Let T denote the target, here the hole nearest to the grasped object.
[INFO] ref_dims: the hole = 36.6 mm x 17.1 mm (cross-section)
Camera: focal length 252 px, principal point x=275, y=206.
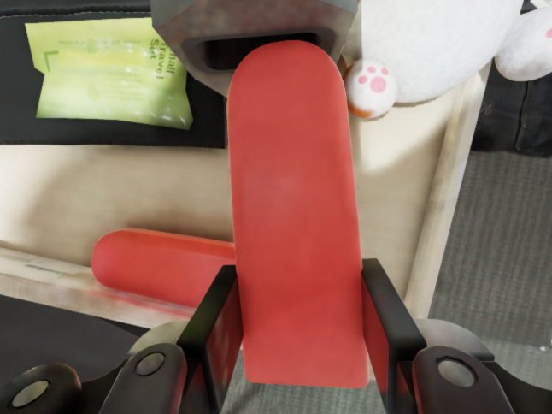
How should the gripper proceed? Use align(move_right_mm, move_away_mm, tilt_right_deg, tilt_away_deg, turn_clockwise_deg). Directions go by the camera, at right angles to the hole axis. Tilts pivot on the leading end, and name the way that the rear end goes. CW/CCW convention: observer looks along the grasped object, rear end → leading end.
align(-6.6, 2.6, -2, -6, 6)
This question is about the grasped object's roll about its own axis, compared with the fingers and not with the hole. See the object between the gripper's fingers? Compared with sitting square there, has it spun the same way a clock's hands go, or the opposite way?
It has spun the opposite way to a clock's hands, by 2°.
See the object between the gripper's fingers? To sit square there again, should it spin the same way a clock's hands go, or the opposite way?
It should spin the same way as a clock's hands, by 2°.
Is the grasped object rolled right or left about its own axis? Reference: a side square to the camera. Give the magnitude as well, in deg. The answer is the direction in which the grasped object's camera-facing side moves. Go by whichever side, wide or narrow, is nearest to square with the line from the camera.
5° left
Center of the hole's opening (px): x=259, y=53
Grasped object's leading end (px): x=281, y=49
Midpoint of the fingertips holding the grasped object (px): x=299, y=285
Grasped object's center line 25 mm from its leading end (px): x=287, y=135
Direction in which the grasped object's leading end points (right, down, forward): [-0.08, -0.98, -0.15]
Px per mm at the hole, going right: 3.2
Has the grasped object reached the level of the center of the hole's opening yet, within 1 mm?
Yes
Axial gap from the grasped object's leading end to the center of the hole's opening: 0.5 mm
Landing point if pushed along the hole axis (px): x=281, y=47
